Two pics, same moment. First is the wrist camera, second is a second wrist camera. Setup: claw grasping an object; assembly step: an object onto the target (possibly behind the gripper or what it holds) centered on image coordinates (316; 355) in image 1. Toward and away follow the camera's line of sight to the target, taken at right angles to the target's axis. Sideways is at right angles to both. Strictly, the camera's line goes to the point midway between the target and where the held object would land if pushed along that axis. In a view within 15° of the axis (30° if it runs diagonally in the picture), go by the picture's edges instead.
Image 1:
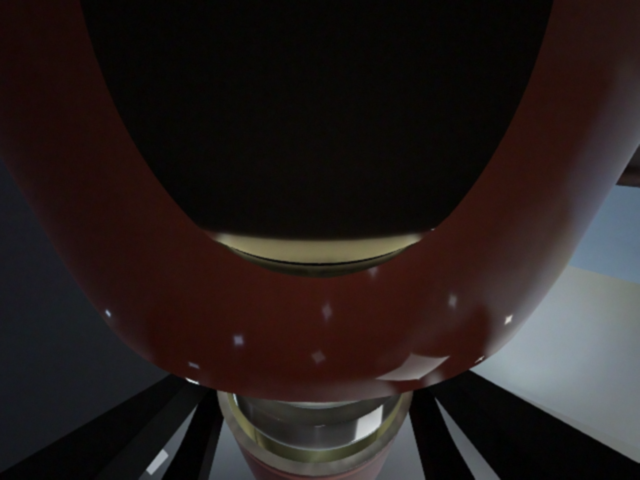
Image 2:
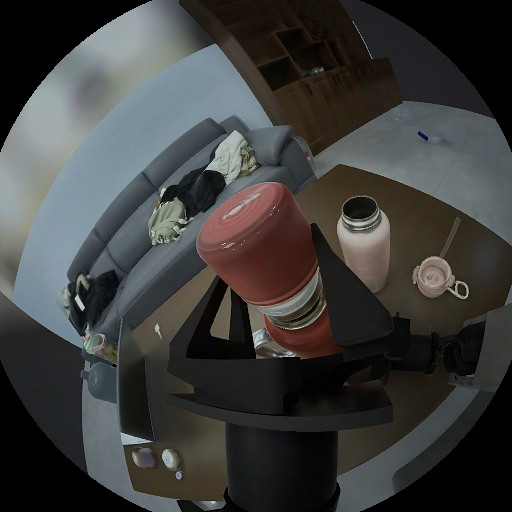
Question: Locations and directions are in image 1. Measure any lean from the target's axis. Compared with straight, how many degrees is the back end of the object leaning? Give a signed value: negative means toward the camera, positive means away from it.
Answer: +4°

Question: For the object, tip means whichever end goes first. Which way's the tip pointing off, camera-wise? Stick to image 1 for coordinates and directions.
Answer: Toward the camera.

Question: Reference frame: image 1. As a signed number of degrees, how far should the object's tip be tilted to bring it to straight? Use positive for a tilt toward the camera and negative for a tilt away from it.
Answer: -4°

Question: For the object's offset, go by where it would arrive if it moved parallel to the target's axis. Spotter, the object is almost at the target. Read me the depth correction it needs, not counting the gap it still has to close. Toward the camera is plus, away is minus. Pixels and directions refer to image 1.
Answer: +6.3 mm
